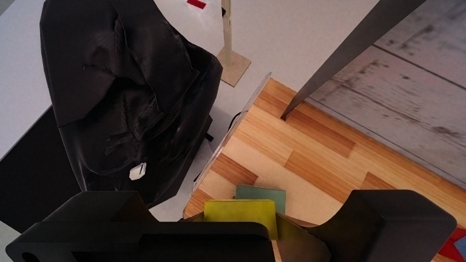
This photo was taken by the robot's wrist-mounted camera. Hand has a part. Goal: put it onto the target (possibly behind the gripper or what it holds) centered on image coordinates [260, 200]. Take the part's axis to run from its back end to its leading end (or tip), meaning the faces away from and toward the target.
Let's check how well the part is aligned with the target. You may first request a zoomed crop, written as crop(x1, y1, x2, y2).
crop(150, 92, 320, 262)
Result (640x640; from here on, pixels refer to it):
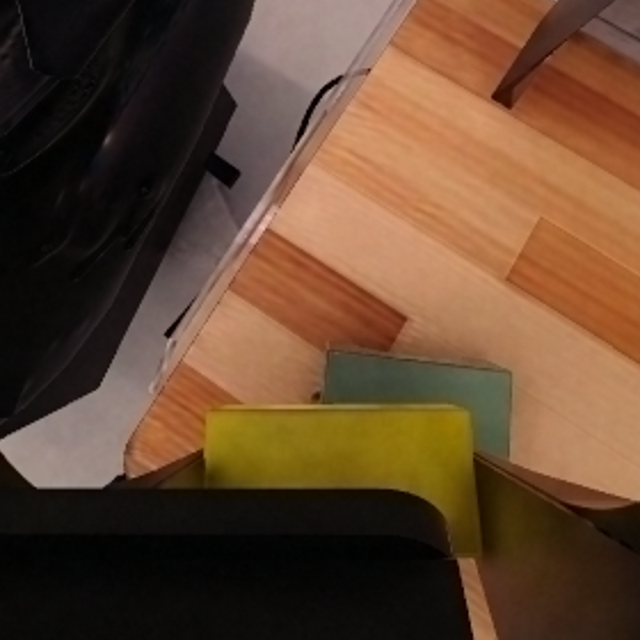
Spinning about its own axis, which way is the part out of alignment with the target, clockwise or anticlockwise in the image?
It's out anticlockwise.
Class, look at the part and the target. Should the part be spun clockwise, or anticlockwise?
clockwise
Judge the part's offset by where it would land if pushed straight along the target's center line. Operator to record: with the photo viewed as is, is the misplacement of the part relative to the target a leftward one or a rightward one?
Leftward
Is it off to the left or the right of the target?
left
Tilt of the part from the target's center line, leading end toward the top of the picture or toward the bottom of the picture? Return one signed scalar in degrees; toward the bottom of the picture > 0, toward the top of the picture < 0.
9
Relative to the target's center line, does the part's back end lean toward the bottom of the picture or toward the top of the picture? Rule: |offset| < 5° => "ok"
Up
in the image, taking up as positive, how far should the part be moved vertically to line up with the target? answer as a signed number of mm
+6.5 mm
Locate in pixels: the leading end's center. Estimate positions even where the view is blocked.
(337, 464)
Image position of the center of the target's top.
(416, 408)
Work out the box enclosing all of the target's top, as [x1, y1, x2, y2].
[316, 348, 514, 472]
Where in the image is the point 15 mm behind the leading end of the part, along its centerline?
(338, 472)
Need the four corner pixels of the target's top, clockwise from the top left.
(326, 348), (514, 370), (510, 472), (316, 447)
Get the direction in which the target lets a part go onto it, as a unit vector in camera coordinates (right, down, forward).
[0.01, 0.21, 0.98]
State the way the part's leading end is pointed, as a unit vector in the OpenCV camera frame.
[0.02, 0.37, 0.93]
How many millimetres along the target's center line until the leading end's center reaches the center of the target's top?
Hard to tell from nearly end-on: probably 31 to 52 mm. A look from the side would help.
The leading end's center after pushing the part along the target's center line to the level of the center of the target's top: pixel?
(333, 430)
